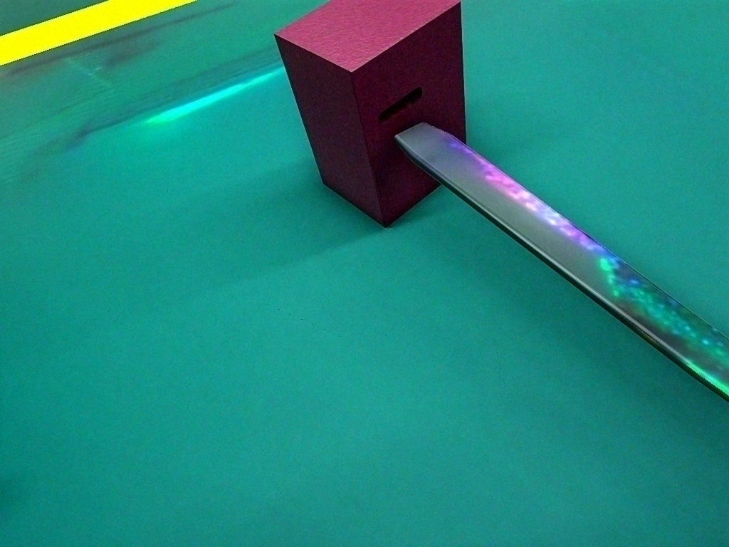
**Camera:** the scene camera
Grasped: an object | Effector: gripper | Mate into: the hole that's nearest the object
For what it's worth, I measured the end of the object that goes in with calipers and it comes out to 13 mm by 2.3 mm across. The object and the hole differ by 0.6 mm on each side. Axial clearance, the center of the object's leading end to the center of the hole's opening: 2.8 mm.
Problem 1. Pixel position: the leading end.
(409, 131)

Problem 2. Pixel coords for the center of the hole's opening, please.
(400, 106)

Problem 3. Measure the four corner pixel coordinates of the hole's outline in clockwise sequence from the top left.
(377, 115), (421, 84), (422, 97), (379, 128)

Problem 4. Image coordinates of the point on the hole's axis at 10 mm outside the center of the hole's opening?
(430, 121)

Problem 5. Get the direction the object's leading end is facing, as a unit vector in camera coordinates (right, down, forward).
[-0.62, -0.62, 0.48]

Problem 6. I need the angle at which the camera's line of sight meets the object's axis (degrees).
55°

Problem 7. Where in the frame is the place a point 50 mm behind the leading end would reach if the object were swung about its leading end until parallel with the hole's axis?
(591, 230)

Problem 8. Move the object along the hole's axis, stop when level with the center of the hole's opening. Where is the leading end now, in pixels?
(401, 127)

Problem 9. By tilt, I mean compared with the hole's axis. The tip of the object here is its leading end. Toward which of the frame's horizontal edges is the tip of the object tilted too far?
Toward the top edge

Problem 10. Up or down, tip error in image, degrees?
Up 7°

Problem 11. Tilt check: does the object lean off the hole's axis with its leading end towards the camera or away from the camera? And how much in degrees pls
towards, 3°

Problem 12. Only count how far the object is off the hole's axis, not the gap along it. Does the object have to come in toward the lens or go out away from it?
in

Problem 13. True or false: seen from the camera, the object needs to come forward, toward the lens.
True

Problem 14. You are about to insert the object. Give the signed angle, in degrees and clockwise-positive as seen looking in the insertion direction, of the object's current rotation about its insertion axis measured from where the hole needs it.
+9°
